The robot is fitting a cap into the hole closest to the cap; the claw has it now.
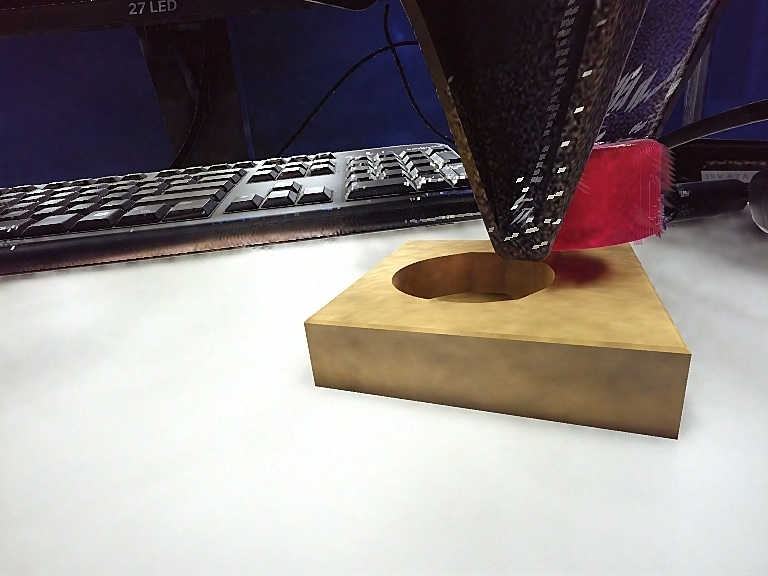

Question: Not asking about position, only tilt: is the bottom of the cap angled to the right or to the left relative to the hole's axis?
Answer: right
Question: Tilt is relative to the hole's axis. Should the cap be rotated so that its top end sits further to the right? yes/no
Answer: yes
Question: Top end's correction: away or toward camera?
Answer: toward
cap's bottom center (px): (577, 237)
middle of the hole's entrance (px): (471, 273)
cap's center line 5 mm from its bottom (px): (576, 214)
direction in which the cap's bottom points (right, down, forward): [0.15, 0.95, 0.27]
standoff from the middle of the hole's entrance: 7 mm
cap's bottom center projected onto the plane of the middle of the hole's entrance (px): (575, 267)
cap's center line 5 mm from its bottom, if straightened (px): (578, 214)
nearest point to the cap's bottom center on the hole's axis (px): (470, 245)
